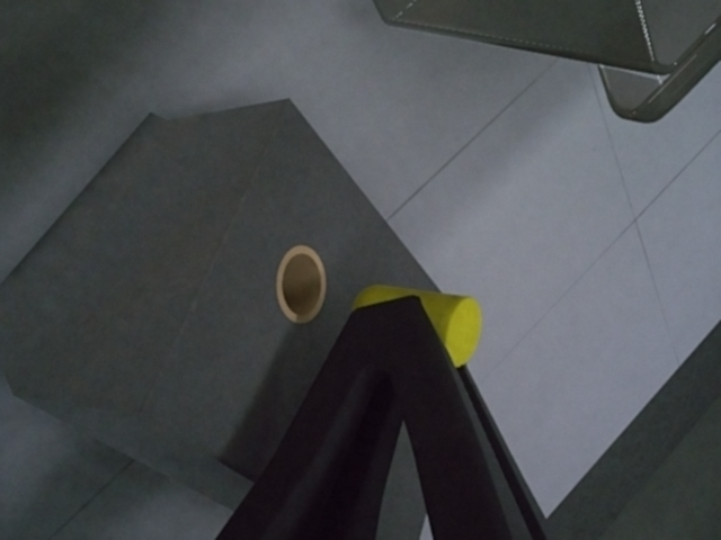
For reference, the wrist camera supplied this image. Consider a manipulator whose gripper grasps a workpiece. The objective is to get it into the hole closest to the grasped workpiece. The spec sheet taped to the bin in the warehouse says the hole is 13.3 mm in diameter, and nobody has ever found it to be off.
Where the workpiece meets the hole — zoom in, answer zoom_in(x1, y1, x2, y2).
zoom_in(220, 160, 560, 500)
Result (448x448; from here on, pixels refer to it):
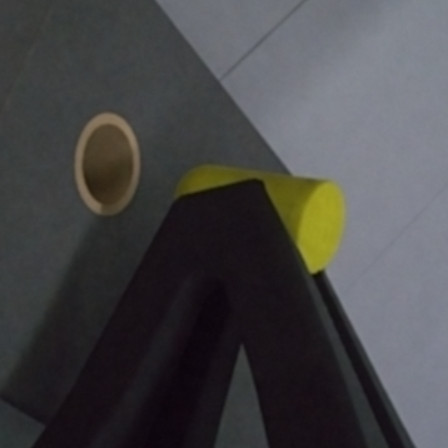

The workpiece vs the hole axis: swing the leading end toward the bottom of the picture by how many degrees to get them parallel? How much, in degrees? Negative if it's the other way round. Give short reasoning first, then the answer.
Leading end at (181, 193)
20 mm back along its center line: (294, 221)
If it were straight, that would be at (298, 196)
The difference has a component of 24.7 px toward the bottom of the picture
At about 7.13 px/mm, that's 24.7 / 7.13 = 3.5 mm
Its back end leans asin(3.5 / 20) = 10° that way, so its leading end points toward the top of the picture
=> 10

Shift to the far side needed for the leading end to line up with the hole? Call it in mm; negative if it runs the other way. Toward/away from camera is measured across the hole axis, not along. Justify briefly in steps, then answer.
Leading end at (181, 193), hole at (108, 164)
Gap along the axis ≈ 15.1 mm
Pushed straight in, it lands at (105, 191)
Its miss has a component of 3.1 px to the near side
Scale that way ≈ 3.94 px/mm
Offset = 3.1 / 3.94 = 0.8 mm
=> 0.8

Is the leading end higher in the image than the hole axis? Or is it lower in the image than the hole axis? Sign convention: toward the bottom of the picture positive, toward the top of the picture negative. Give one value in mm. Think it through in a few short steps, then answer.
Leading end at (181, 193), hole at (108, 164)
Gap along the axis ≈ 15.1 mm
Pushed straight in, it lands at (105, 191)
Its miss has a component of 27.4 px toward the bottom of the picture
Scale that way ≈ 6.19 px/mm
Offset = 27.4 / 6.19 = 4.4 mm
=> 4.4

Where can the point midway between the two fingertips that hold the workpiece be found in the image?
(235, 203)

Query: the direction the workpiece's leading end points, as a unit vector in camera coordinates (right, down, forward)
[-0.79, -0.16, 0.58]
